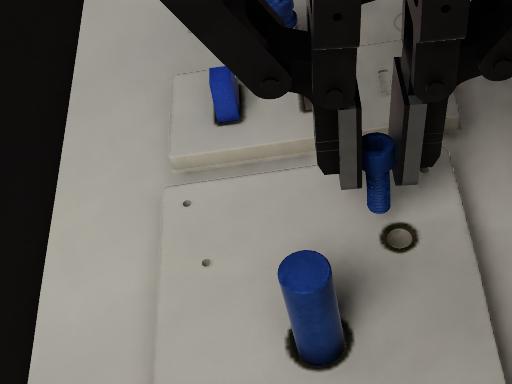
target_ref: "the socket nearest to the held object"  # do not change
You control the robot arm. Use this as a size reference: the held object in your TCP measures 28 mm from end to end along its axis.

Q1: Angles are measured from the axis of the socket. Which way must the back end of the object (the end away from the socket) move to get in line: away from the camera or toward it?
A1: Toward it
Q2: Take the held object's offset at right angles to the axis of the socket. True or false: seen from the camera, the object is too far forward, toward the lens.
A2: False
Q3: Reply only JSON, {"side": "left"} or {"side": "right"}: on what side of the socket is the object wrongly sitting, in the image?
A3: {"side": "left"}
